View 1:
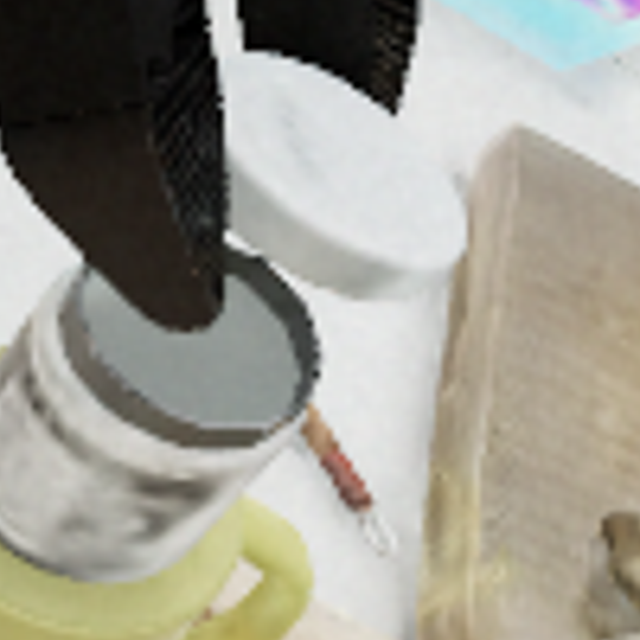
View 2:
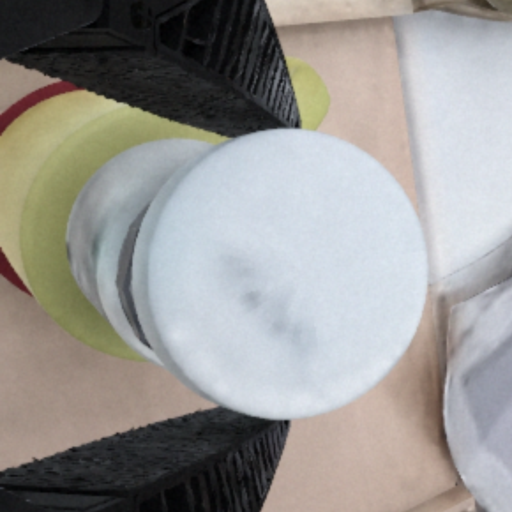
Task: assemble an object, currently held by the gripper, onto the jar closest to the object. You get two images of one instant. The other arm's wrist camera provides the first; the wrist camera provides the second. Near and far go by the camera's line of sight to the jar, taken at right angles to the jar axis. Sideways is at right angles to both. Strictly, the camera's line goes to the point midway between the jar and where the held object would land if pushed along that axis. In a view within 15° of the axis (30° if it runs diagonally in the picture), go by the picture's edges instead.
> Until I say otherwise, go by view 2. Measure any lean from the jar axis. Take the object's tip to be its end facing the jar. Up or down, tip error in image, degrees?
Down 11°
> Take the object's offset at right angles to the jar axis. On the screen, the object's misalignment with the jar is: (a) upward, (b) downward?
(a) upward
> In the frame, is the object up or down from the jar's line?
It's up from the line in the frame.
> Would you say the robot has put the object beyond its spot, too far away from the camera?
No
